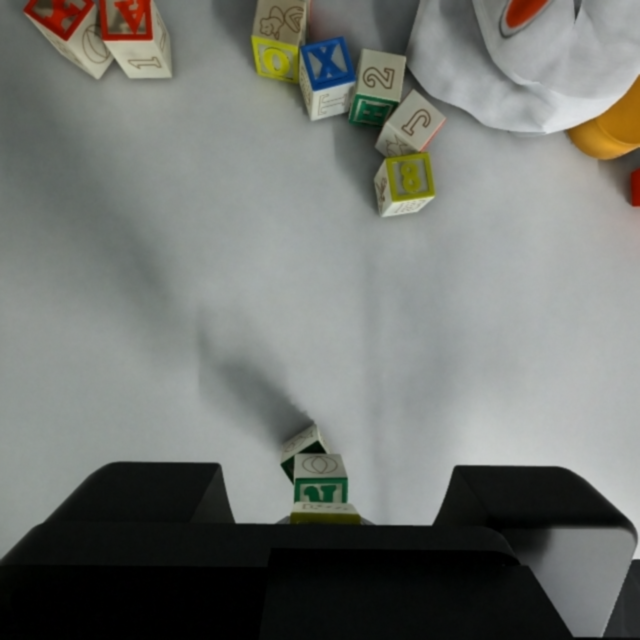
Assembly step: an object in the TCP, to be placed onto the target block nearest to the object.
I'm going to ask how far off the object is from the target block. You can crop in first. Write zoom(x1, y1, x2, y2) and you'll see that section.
zoom(220, 440, 400, 620)
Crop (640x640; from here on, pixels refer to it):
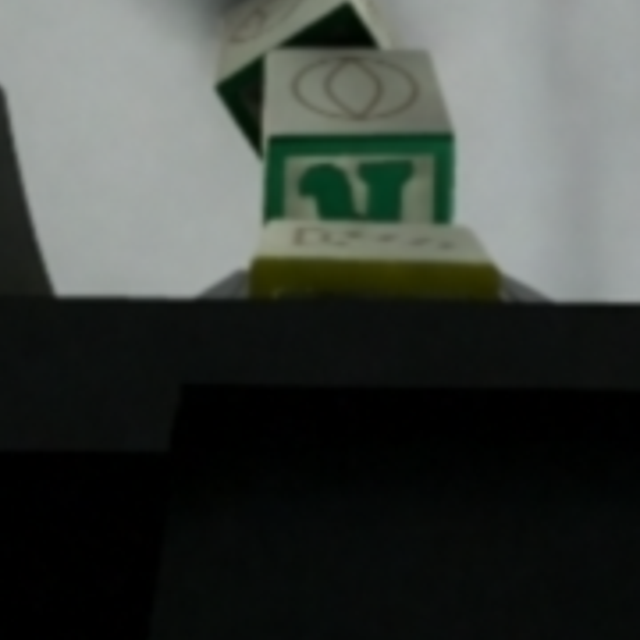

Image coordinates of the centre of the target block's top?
(359, 230)

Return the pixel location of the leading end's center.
(367, 346)

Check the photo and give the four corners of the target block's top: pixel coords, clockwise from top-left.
(263, 135), (458, 133), (452, 323), (257, 328)

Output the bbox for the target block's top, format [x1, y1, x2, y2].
[257, 133, 458, 328]

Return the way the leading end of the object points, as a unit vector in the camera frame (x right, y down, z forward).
[-0.01, 0.40, 0.91]

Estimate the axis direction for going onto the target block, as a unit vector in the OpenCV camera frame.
[-0.07, -0.02, 1.00]

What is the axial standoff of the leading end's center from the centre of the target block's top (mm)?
19

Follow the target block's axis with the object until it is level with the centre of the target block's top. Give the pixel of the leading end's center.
(356, 257)

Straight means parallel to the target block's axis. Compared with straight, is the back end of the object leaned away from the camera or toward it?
Toward the camera

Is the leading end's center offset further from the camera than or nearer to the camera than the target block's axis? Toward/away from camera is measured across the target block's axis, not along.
further

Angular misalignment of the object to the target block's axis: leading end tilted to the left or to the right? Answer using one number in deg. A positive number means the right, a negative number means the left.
+1

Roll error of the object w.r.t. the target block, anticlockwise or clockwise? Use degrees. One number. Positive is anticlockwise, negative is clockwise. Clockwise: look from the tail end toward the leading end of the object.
-1
